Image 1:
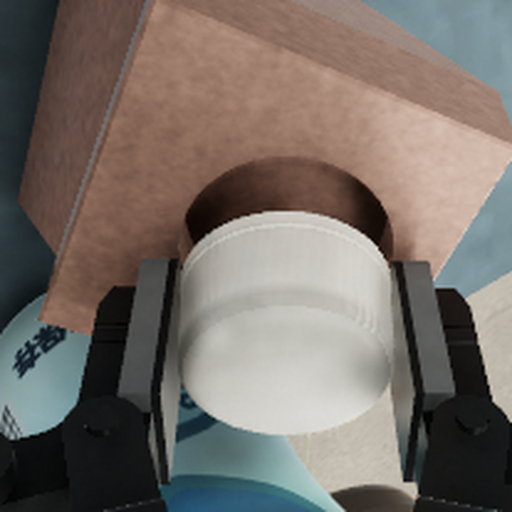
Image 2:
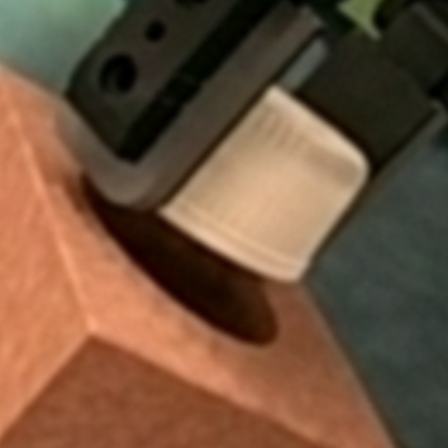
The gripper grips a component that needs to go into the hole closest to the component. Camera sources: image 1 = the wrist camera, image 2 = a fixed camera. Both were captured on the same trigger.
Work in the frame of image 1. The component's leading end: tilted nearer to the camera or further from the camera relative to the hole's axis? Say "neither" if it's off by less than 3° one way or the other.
Nearer
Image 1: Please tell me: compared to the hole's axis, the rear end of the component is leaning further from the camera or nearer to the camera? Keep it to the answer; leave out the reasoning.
Further
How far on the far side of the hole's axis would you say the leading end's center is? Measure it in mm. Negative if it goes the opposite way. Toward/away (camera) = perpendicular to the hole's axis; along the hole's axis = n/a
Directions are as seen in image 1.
4
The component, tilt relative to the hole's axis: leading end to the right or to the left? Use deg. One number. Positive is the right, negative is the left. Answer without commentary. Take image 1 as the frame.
0
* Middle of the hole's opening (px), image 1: x=287, y=250
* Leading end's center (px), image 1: x=286, y=288
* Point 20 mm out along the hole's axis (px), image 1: x=288, y=316
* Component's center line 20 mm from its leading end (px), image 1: x=287, y=371
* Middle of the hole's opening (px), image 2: x=182, y=251
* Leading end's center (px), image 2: x=193, y=205
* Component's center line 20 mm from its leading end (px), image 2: x=266, y=103
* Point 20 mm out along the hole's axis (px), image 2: x=268, y=162
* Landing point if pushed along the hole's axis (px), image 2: x=168, y=232
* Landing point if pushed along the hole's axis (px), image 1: x=286, y=269
